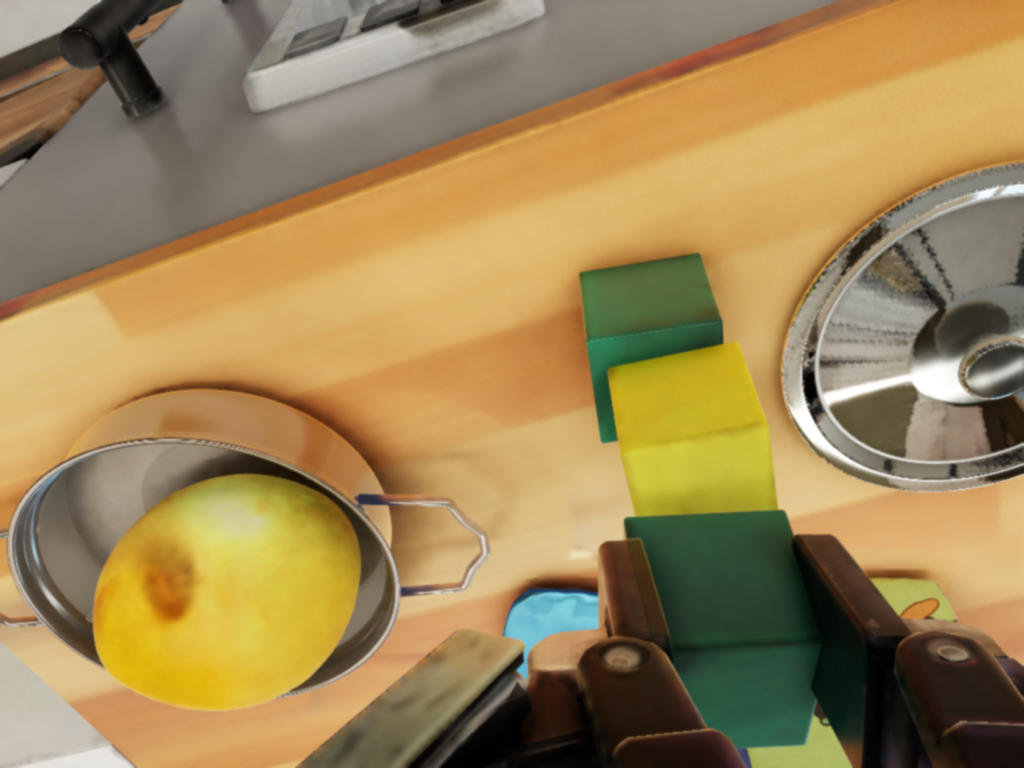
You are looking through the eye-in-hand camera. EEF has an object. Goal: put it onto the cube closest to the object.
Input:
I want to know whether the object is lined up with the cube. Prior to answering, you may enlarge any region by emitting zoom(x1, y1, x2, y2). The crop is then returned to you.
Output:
zoom(480, 250, 970, 740)
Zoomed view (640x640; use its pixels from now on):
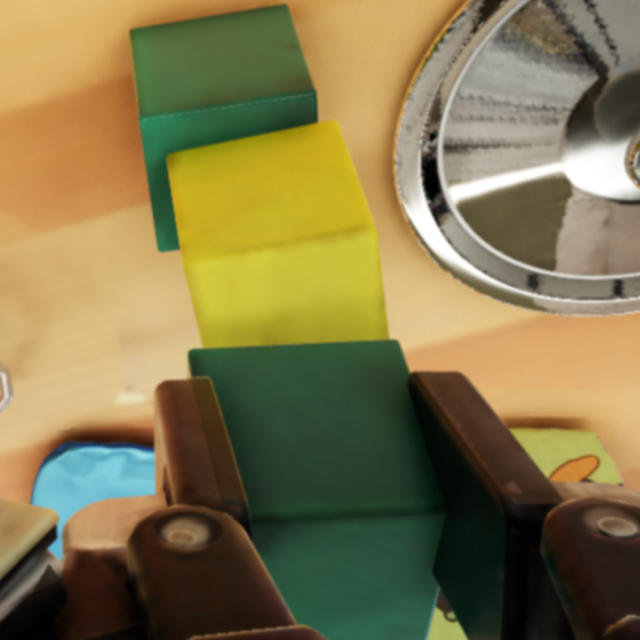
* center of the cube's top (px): (293, 323)
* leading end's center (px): (285, 413)
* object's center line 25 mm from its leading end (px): (320, 561)
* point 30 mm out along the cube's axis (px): (331, 478)
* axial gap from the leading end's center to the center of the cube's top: 16.2 mm
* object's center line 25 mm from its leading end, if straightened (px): (318, 560)
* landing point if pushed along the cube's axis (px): (268, 334)
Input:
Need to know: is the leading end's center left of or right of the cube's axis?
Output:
left
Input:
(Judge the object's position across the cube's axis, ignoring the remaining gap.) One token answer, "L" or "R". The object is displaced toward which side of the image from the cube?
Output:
L
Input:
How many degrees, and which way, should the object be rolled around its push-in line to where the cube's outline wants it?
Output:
10° counterclockwise.
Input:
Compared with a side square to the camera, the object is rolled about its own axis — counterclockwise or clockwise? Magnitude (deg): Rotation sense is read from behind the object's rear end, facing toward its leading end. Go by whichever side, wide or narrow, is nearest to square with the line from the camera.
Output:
clockwise, 13 deg
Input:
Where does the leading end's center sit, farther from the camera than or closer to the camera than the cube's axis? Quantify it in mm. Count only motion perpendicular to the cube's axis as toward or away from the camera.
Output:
farther, 1.4 mm
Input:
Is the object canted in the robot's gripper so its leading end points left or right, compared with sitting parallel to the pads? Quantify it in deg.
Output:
left, 1 deg
